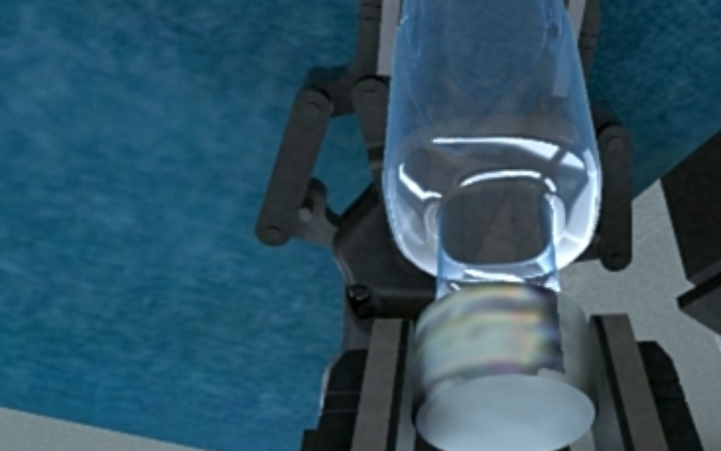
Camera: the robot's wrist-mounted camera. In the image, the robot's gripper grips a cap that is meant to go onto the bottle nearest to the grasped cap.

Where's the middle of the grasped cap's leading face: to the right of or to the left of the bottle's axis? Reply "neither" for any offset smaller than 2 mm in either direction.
neither
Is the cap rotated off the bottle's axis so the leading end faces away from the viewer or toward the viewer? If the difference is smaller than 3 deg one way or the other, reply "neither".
neither
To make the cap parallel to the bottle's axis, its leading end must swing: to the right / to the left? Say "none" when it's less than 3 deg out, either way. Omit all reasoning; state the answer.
none
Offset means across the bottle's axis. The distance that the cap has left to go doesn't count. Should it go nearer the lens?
No
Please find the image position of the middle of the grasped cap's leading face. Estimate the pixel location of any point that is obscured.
(502, 334)
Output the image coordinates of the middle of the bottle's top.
(499, 308)
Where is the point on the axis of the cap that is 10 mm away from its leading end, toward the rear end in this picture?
(504, 380)
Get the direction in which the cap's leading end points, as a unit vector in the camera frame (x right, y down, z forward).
[-0.07, -0.75, 0.65]
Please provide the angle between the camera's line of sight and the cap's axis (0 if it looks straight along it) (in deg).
57
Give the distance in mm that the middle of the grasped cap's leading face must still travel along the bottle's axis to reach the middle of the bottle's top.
8.3 mm
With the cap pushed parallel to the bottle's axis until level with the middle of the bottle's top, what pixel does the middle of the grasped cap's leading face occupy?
(500, 299)
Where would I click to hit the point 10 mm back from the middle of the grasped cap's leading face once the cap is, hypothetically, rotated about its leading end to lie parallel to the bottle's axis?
(504, 380)
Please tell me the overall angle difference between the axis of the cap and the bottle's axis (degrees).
1
